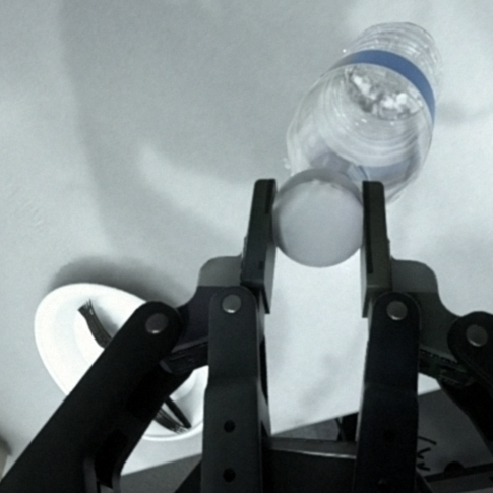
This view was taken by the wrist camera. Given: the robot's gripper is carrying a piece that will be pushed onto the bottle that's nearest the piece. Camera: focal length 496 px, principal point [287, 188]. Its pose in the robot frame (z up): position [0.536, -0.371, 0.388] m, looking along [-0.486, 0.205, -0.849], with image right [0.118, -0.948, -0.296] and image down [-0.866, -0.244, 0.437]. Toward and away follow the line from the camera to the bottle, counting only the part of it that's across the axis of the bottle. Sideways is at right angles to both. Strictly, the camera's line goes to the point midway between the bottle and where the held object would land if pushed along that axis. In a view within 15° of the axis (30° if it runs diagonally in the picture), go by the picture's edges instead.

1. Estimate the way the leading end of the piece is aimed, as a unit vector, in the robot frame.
[-0.12, 0.19, -0.97]
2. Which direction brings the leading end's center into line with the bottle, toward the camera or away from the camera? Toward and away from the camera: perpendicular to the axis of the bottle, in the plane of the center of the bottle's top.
away
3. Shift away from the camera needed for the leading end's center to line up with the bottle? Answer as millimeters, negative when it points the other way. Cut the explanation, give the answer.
2
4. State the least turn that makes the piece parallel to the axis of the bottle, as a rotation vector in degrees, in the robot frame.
[-11, -7, 0]
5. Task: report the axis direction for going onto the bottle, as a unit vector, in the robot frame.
[0.00, 0.00, -1.00]
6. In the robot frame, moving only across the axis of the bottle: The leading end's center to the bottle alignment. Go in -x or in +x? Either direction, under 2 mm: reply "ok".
-x
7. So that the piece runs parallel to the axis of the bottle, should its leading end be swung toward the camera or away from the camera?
toward
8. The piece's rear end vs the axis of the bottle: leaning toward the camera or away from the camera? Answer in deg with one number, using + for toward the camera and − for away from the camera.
9
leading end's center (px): [319, 210]
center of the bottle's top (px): [330, 195]
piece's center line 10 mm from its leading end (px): [318, 223]
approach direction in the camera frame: [0.30, -0.44, 0.85]
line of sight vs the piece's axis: 24°
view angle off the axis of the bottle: 30°
